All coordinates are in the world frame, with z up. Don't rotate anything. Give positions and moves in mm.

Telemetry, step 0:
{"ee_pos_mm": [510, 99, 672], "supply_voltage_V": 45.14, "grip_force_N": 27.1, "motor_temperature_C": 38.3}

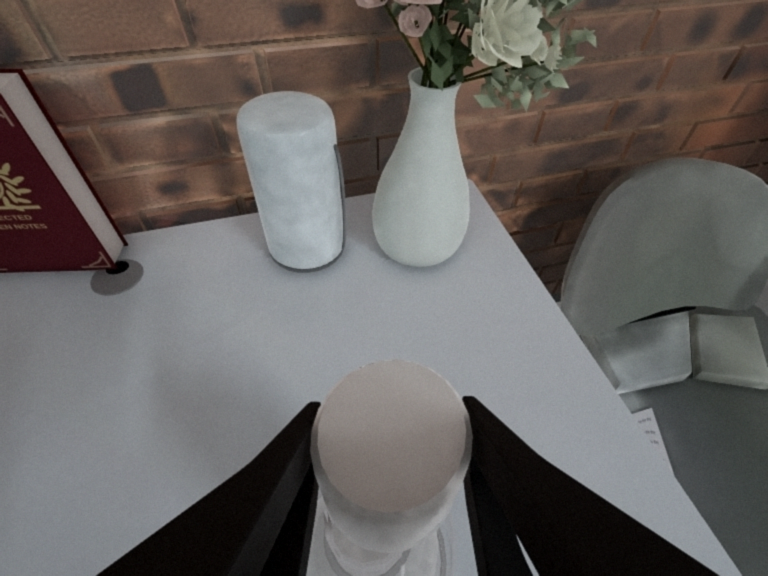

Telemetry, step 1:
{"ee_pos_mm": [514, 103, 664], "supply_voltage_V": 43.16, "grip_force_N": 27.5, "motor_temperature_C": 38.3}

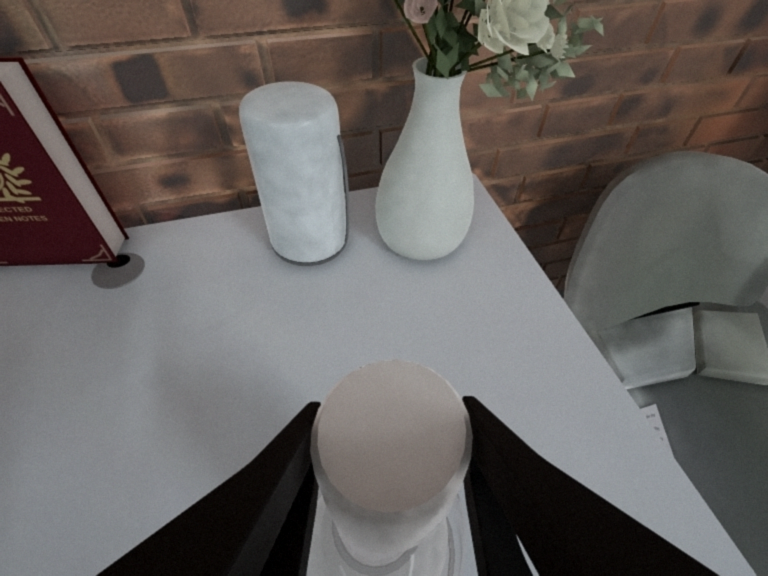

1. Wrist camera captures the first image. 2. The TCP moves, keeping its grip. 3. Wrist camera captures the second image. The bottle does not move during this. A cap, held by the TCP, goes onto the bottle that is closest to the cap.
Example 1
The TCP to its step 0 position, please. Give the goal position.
[510, 99, 672]
